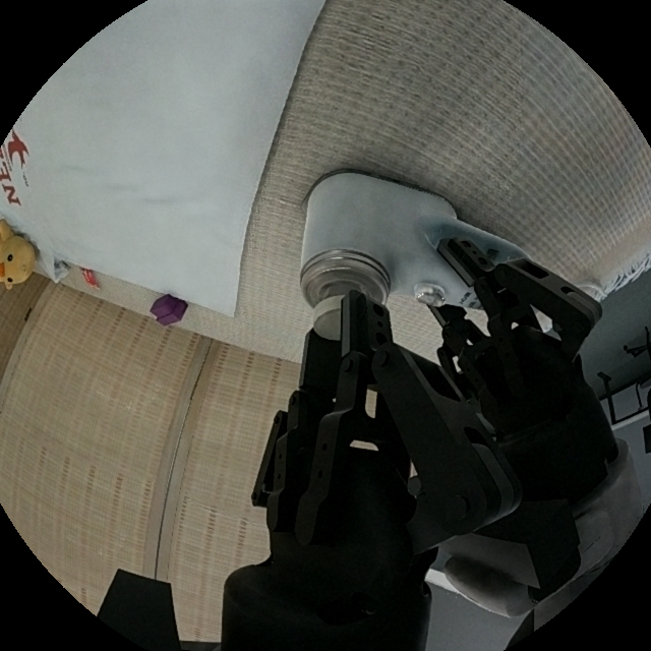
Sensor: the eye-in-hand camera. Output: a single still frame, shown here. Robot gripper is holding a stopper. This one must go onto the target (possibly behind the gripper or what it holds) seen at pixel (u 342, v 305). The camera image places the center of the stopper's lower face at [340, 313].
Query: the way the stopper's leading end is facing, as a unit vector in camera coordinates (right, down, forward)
[-0.06, -0.82, 0.57]
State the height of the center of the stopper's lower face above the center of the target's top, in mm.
8 mm
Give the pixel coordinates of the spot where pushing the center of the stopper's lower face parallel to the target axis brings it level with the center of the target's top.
[341, 302]
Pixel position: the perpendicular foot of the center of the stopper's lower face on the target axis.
[341, 316]
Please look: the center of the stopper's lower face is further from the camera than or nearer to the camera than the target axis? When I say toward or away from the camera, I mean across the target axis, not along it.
Nearer
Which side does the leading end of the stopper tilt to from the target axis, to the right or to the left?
Left
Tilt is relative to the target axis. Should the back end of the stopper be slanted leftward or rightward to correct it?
It should be slanted leftward.
